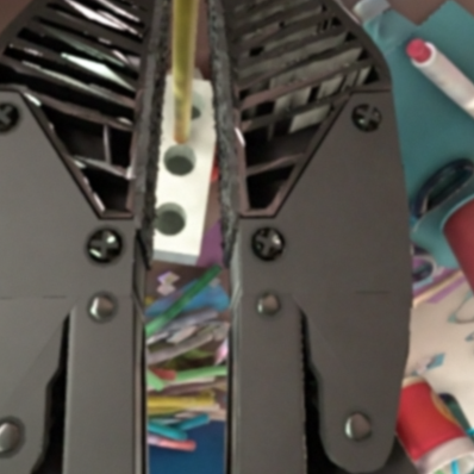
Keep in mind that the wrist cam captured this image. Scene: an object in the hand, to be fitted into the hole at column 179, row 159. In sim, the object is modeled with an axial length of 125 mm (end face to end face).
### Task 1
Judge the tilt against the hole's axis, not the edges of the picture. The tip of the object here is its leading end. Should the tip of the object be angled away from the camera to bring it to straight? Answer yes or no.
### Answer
yes
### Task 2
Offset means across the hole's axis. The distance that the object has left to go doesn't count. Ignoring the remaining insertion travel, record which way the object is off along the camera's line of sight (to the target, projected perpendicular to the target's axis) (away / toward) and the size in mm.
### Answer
Away, 8.2 mm
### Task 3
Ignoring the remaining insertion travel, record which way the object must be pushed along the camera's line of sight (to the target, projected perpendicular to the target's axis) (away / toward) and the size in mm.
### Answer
Toward, 8.2 mm
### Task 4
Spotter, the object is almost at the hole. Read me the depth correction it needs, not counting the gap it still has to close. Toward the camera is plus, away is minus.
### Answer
+8.2 mm
